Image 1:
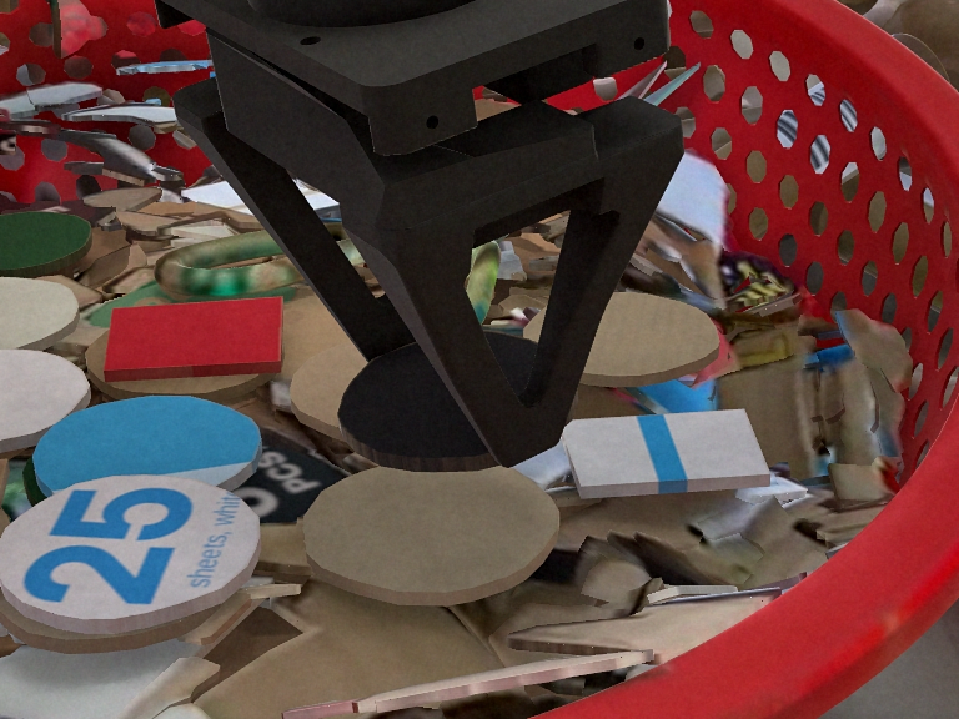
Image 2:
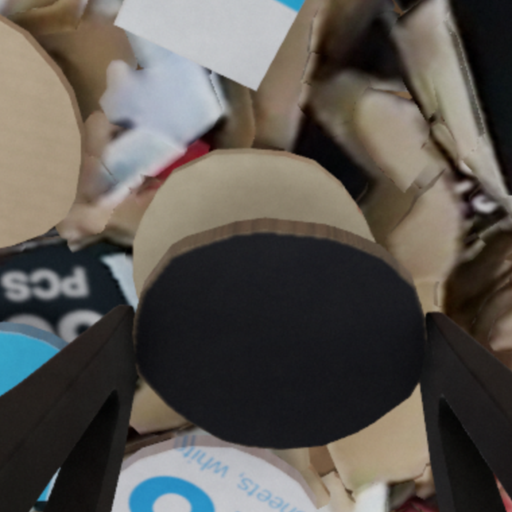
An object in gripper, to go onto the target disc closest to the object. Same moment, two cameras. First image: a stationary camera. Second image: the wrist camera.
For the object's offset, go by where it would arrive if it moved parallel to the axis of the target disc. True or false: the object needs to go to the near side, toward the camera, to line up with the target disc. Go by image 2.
False

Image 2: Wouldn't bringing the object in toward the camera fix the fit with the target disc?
No

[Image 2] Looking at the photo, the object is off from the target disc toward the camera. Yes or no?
Yes

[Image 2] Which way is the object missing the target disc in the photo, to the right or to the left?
It's missing it to the right.

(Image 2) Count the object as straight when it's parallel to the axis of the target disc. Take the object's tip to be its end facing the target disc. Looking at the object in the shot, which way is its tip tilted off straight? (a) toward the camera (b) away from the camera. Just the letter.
a

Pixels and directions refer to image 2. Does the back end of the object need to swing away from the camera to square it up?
No
